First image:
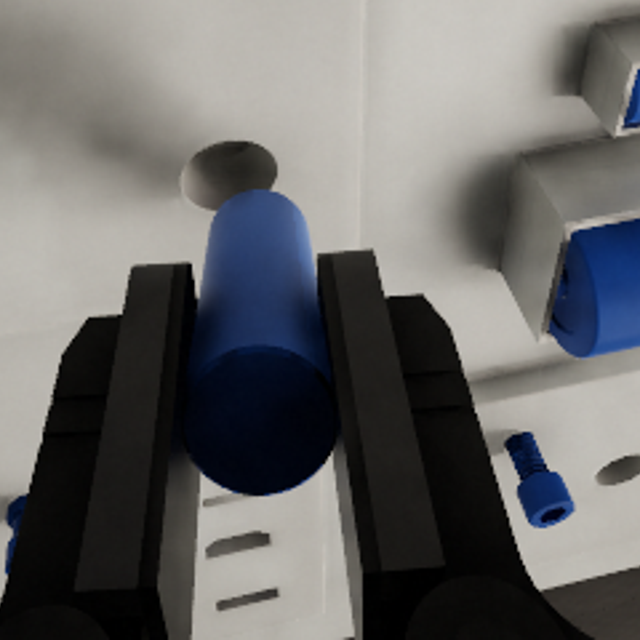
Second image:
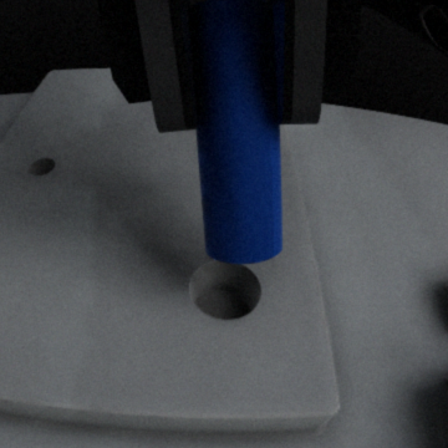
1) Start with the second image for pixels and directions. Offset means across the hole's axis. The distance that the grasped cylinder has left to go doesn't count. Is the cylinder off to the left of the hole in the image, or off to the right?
It's off to the right.
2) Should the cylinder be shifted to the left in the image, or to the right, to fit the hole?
It should be shifted to the left.
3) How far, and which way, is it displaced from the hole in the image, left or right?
2.6 mm right
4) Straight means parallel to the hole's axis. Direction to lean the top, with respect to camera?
Toward the camera.
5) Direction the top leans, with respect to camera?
Away from the camera.
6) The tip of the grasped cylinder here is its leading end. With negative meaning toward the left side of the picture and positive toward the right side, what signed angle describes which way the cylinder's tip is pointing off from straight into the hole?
+12°
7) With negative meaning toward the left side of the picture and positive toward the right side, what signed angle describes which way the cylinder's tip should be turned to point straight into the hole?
-12°
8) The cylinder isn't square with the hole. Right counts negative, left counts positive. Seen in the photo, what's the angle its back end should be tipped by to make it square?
-12°
